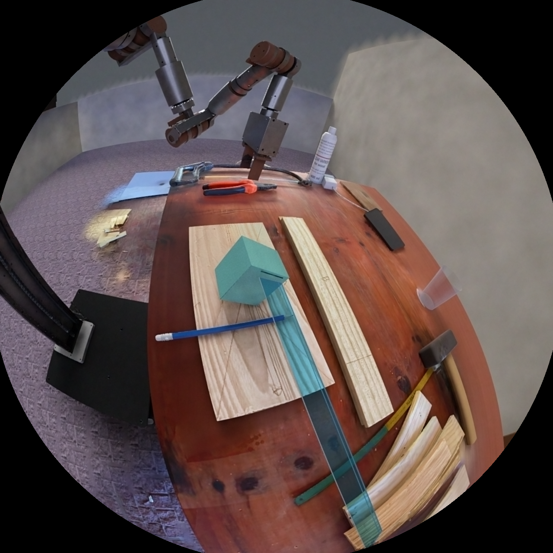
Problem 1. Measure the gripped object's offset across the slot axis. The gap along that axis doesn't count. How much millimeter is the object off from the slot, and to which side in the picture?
4 mm to the left
